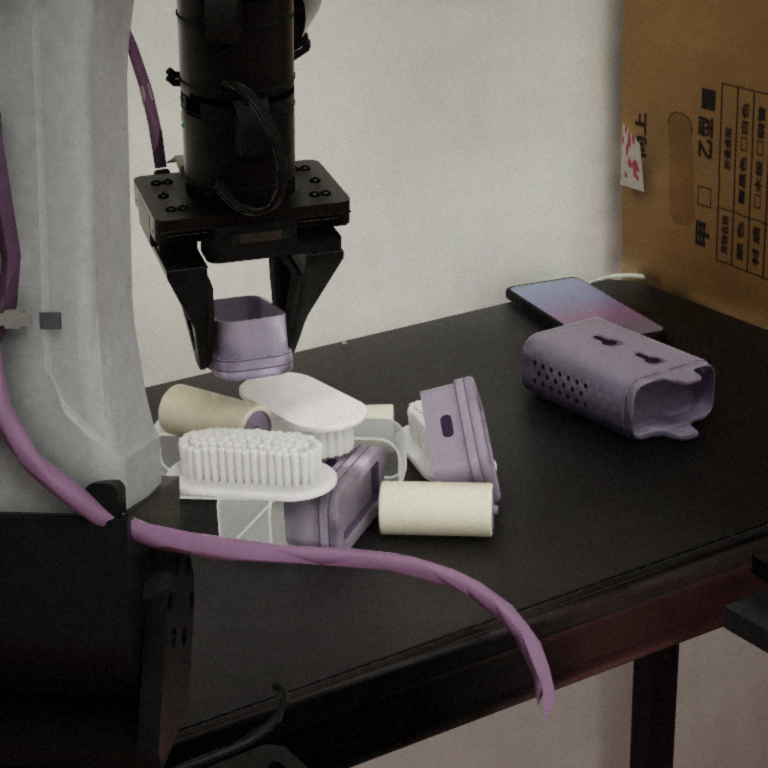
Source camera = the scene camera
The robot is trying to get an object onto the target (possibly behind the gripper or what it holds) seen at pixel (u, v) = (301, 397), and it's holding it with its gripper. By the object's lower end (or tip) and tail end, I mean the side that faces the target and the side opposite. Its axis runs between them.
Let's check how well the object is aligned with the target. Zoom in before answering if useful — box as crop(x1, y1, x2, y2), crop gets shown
crop(40, 90, 440, 490)
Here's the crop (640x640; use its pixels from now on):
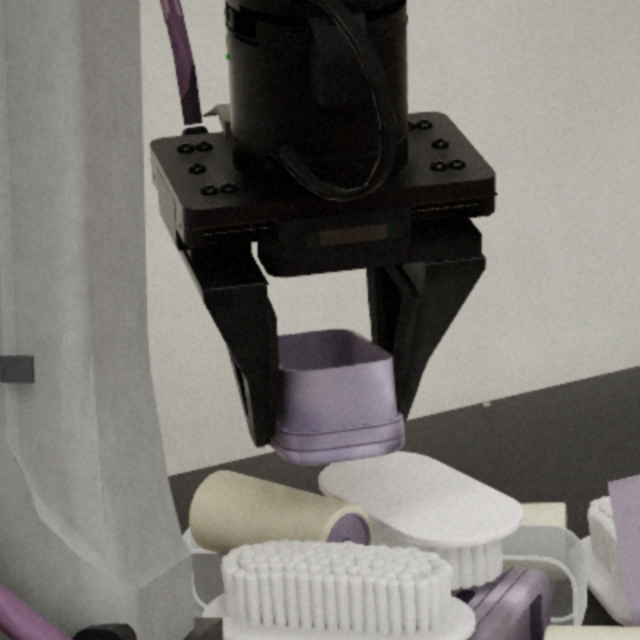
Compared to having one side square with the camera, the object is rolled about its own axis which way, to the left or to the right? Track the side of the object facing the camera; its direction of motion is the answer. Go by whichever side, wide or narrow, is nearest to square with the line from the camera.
Right
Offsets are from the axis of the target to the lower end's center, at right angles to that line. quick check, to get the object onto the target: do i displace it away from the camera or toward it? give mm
away from the camera, 12.6 mm
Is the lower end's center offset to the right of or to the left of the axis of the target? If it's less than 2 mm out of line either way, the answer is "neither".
Left
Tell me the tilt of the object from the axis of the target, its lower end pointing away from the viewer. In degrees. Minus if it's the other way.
-8
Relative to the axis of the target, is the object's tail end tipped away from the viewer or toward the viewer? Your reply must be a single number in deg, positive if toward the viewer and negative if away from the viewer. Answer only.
-8
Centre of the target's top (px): [418, 492]
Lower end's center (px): [327, 439]
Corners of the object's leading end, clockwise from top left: [247, 427], [359, 411], [412, 453], [292, 470]
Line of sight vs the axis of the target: 68°
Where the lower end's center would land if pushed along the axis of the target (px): [332, 511]
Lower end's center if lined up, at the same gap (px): [414, 421]
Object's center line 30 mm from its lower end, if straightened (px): [321, 358]
